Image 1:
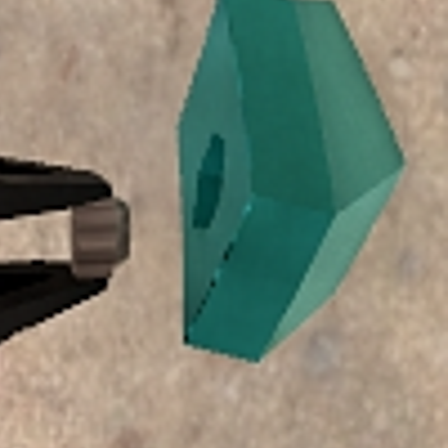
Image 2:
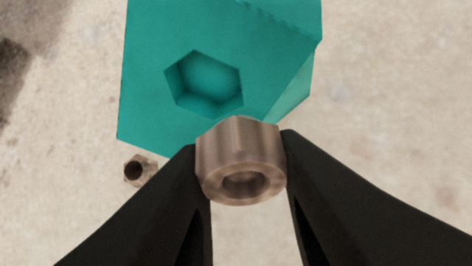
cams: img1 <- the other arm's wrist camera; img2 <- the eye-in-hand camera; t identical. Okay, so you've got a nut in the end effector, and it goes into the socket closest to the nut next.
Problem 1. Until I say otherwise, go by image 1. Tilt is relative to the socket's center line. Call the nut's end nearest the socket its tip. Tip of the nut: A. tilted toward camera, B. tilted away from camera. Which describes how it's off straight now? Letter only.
A
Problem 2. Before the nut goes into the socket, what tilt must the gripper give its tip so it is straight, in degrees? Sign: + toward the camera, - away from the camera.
-5°
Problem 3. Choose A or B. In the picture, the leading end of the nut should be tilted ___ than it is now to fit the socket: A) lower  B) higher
A
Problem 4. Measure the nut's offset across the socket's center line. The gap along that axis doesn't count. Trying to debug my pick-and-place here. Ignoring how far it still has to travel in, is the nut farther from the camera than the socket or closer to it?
Farther
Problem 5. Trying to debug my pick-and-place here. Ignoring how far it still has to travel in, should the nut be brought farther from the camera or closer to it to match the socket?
Closer
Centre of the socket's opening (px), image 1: (209, 185)
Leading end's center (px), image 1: (127, 231)
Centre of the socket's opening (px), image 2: (204, 88)
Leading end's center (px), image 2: (238, 133)
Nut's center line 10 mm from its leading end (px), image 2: (241, 165)
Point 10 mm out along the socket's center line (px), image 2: (195, 110)
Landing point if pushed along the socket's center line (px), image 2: (250, 83)
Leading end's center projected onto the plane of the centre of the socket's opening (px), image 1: (195, 247)
